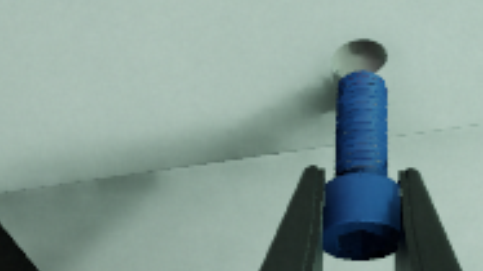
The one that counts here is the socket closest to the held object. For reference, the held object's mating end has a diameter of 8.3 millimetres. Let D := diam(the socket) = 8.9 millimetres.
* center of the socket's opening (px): [359, 60]
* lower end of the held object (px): [362, 86]
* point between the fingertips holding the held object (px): [364, 199]
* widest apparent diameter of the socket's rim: 56 px
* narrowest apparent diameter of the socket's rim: 38 px
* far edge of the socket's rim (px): [363, 78]
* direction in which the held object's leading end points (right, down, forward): [-0.03, -0.82, 0.57]
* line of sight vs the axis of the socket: 48°
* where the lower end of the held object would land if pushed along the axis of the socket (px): [359, 74]

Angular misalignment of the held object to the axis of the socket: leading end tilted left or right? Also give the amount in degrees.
9° right

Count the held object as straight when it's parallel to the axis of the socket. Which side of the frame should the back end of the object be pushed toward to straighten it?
Right

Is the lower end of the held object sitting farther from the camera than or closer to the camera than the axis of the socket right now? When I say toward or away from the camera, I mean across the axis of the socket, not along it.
farther
